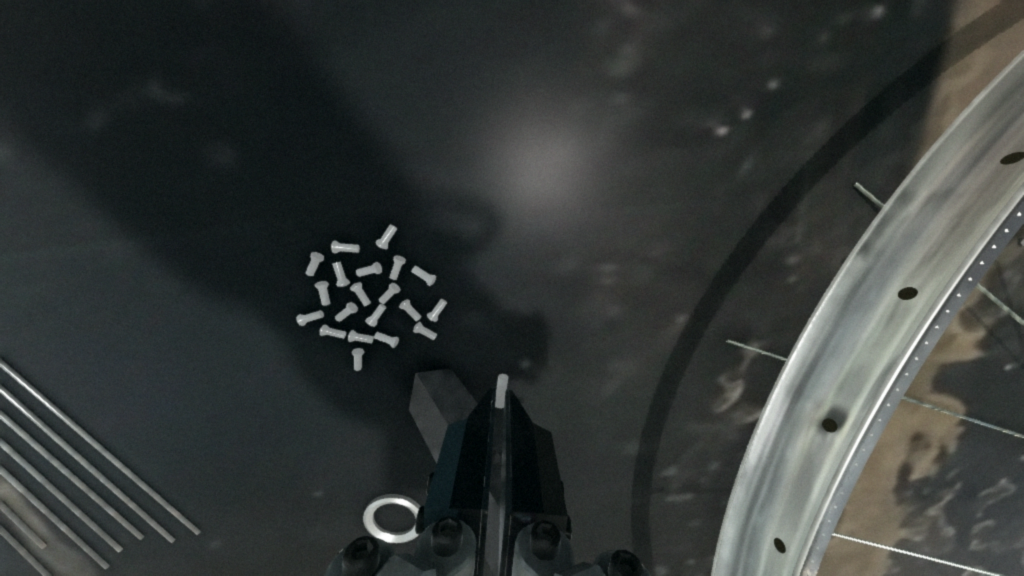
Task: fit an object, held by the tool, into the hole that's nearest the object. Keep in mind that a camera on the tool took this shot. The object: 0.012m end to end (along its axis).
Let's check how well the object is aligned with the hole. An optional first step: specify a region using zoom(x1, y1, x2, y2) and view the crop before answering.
zoom(430, 360, 560, 490)
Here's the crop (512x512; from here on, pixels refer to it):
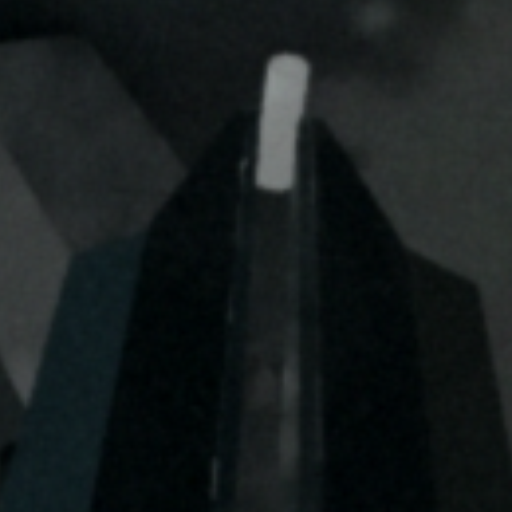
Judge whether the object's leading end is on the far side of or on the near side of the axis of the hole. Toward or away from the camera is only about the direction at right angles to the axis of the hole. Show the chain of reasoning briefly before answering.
Leading end at (273, 176), hole at (239, 379)
Gap along the axis ≈ 25.6 mm
Pushed straight in, it lands at (215, 390)
Its miss has a component of 17.1 px to the near side
Scale that way ≈ 7.57 px/mm
Offset = 17.1 / 7.57 = 2.3 mm
Final answer: near side
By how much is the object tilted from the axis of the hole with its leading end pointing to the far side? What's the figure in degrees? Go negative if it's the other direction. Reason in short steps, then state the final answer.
If it were straight, the object would be seen about 55° from end-on
It's seen about 52° from end-on
Its back end leans 55 - 52 = 3° to the near side, so its leading end points to the far side
Final answer: 3
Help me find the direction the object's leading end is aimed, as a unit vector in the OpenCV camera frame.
[-0.13, 0.94, 0.32]
